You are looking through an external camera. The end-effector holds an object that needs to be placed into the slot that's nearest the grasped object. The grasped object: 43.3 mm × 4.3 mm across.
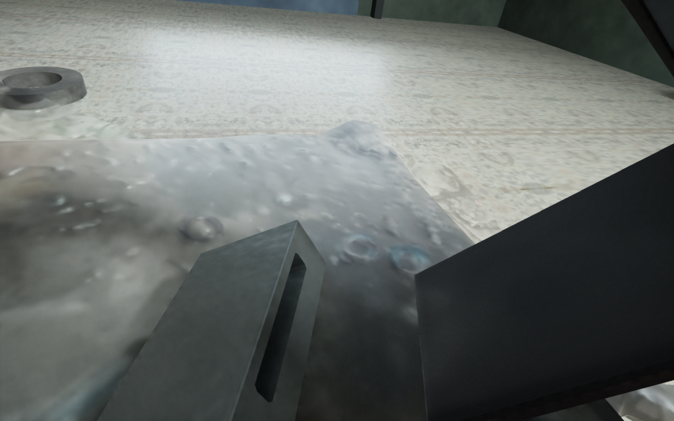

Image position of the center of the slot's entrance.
(285, 315)
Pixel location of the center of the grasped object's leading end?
(422, 343)
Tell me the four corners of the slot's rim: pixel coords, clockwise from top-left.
(295, 250), (306, 266), (271, 405), (253, 388)
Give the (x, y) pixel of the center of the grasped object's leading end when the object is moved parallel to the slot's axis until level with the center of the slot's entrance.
(295, 367)
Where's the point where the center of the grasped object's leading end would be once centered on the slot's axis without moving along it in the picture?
(405, 285)
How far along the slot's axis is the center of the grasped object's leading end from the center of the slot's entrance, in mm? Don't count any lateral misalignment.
35 mm
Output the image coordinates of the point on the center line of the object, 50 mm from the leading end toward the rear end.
(660, 246)
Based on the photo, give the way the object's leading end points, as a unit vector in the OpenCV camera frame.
[-0.74, 0.50, 0.45]
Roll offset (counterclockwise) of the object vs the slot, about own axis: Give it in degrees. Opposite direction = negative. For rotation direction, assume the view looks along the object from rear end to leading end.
-1.0
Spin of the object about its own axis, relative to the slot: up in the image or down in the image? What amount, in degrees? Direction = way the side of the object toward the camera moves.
up, 1.0°
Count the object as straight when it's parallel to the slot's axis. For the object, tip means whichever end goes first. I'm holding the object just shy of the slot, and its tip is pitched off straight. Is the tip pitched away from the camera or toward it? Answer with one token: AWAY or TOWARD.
AWAY
